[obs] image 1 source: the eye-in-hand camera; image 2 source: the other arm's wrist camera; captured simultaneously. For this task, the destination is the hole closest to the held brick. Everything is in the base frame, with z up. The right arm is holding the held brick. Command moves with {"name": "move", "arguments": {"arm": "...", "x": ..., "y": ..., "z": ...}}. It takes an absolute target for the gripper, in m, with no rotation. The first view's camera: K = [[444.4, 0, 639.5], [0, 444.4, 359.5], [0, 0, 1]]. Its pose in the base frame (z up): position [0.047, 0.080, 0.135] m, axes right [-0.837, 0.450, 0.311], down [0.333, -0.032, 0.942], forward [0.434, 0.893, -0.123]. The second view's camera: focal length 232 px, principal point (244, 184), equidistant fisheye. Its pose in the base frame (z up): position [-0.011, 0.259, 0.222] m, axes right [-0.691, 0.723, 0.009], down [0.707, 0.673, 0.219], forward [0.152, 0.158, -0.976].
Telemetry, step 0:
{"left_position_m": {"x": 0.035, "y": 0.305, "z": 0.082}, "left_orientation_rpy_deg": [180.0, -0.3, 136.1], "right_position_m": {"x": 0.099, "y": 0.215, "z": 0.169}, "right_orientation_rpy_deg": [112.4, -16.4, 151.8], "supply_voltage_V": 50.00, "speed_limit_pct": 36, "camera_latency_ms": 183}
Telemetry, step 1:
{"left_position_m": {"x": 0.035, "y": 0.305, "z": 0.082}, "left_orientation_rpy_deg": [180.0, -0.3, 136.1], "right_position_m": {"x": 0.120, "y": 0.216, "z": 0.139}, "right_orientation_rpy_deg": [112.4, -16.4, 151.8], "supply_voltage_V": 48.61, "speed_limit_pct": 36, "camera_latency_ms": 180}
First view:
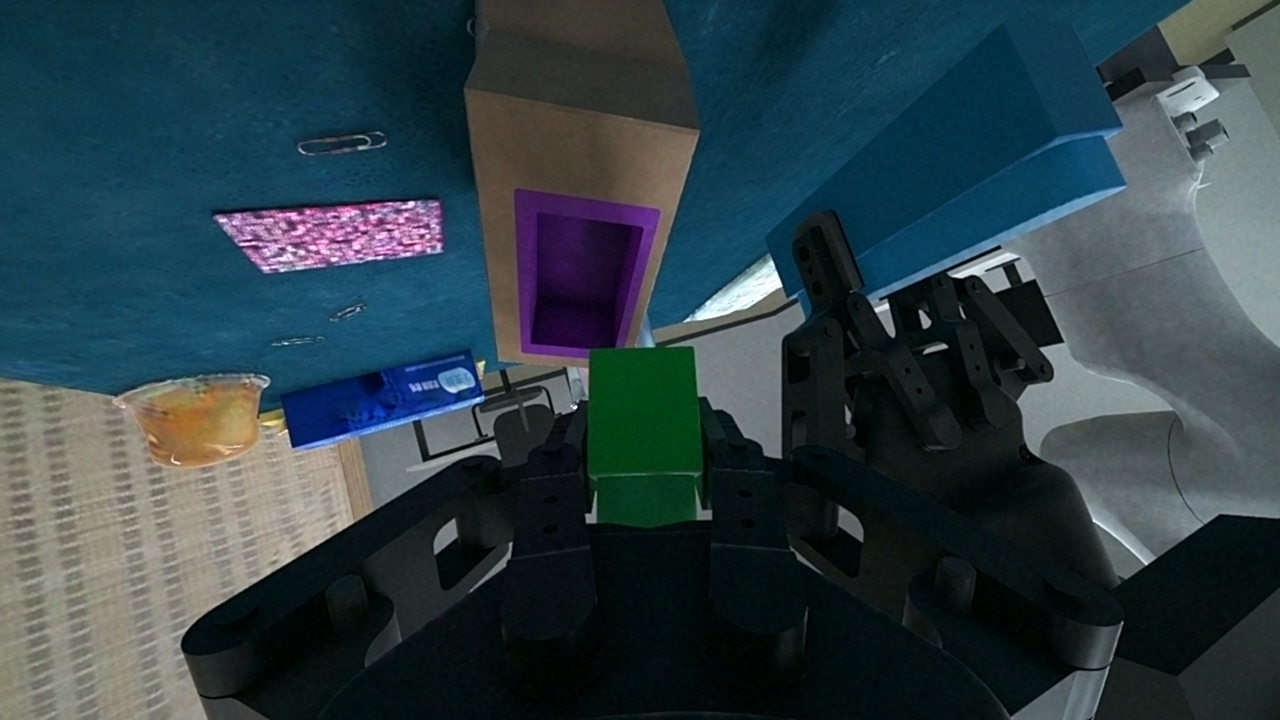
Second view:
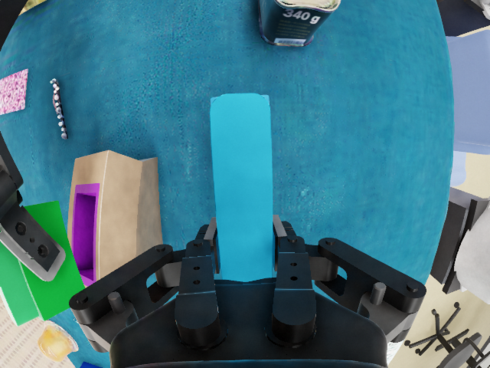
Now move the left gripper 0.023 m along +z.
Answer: {"name": "move", "arguments": {"arm": "left", "x": 0.035, "y": 0.305, "z": 0.105}}
